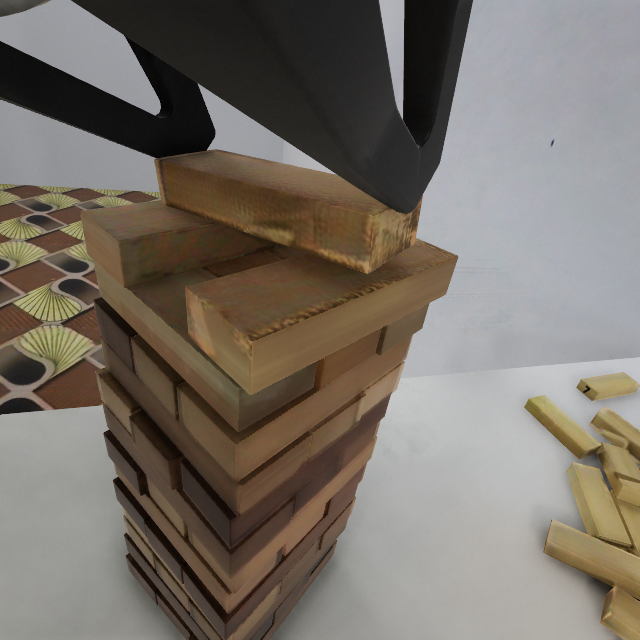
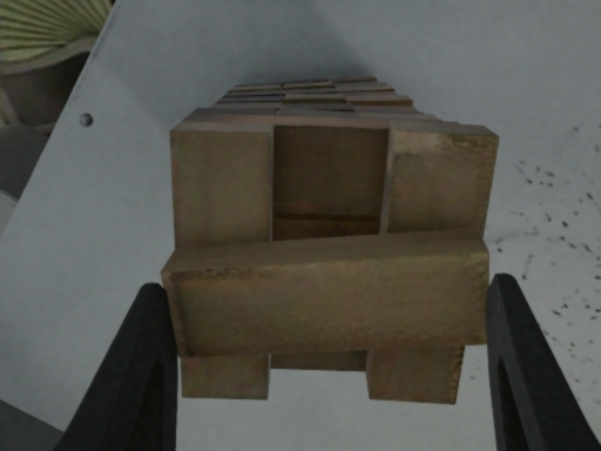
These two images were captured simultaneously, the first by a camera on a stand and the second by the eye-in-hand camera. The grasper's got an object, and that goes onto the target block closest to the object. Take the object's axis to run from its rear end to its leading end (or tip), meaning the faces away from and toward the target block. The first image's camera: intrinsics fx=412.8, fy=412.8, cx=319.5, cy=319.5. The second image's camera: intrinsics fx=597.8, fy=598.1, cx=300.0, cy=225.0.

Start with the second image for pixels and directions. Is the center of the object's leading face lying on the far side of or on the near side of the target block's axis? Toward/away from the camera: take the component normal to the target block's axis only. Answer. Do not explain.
Near side
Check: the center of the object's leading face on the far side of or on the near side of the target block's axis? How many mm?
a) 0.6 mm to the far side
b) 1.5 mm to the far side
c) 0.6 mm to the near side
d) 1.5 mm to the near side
d
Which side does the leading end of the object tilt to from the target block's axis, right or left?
Right
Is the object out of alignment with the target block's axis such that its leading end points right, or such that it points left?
Right
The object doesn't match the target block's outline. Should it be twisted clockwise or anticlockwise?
clockwise
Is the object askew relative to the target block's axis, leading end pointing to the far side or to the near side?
Near side
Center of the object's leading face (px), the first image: (277, 222)
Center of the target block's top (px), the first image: (269, 276)
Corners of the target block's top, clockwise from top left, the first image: (207, 266), (268, 249), (331, 285), (269, 309)
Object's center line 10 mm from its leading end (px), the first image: (277, 184)
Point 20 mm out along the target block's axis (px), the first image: (274, 207)
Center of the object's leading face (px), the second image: (326, 280)
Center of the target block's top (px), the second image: (323, 260)
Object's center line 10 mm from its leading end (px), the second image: (324, 302)
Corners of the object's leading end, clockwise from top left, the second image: (175, 247), (478, 226), (478, 314), (192, 328)
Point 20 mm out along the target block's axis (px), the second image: (326, 295)
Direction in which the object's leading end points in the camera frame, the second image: [0.09, -0.38, 0.92]
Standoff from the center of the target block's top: 15.5 mm
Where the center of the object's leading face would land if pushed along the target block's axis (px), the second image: (324, 255)
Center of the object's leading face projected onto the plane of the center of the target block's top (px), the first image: (273, 275)
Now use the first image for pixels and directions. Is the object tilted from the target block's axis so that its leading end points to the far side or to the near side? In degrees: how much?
Near side, 1°
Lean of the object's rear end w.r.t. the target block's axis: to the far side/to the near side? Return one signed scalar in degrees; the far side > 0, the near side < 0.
1
